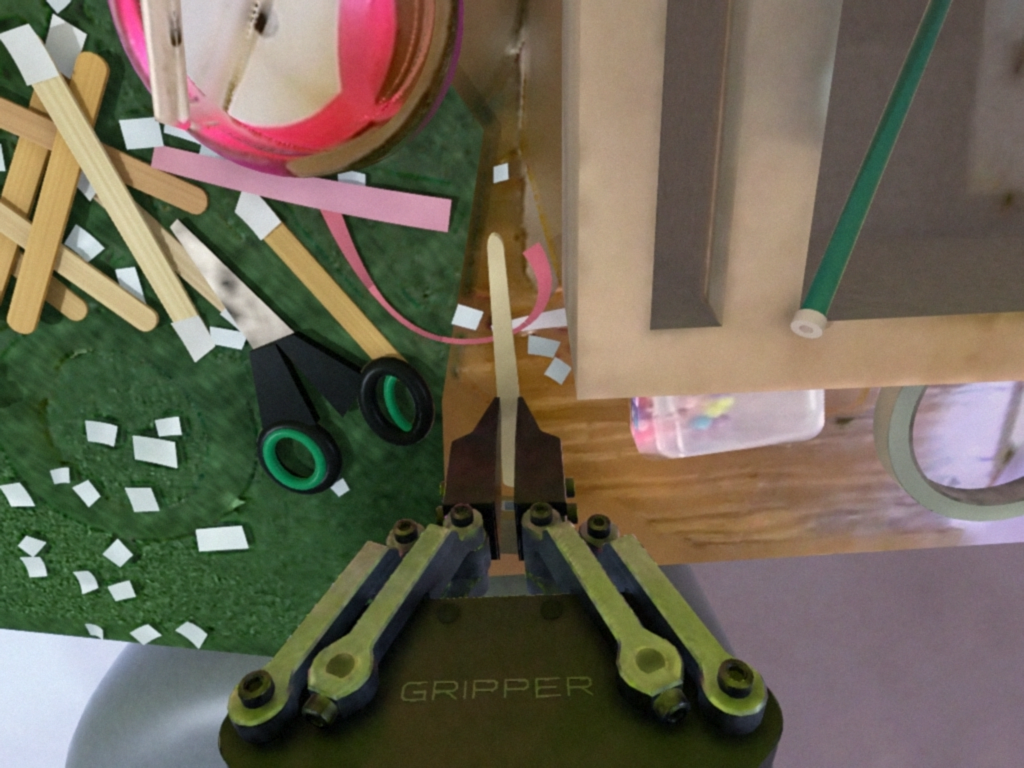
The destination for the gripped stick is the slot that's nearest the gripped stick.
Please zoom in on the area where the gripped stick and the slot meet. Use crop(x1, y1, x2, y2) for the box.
crop(470, 410, 590, 530)
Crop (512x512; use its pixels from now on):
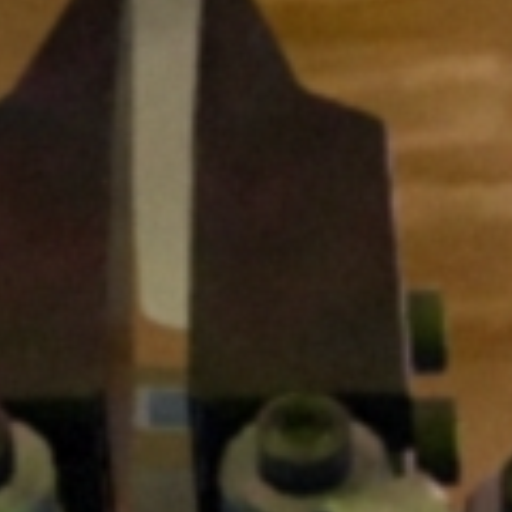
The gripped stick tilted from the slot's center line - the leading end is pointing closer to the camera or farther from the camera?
Closer
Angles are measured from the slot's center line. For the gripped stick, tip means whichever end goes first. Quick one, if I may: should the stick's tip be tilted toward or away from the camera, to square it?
Away
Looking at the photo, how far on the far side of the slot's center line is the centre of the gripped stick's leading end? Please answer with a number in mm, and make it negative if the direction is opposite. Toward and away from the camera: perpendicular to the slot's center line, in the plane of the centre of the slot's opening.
1.9
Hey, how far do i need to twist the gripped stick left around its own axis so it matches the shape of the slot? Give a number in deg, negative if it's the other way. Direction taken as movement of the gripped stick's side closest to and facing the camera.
6
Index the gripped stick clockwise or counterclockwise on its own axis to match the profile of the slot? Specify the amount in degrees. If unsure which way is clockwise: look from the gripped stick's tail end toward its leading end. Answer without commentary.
Clockwise, 6°
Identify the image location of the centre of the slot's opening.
[204, 410]
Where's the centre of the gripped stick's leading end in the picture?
[196, 321]
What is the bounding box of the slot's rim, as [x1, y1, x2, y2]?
[141, 389, 268, 432]
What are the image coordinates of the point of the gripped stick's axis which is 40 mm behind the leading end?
[171, 28]
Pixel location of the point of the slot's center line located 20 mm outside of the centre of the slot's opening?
[195, 304]
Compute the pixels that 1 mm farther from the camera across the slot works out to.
9.7
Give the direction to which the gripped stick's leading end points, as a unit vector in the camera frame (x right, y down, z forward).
[0.05, 0.70, 0.72]
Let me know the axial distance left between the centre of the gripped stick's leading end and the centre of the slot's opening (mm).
13.6 mm
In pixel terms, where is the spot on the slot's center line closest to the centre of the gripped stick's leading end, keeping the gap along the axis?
[198, 340]
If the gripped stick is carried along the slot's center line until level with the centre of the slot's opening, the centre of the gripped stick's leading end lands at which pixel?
[202, 392]
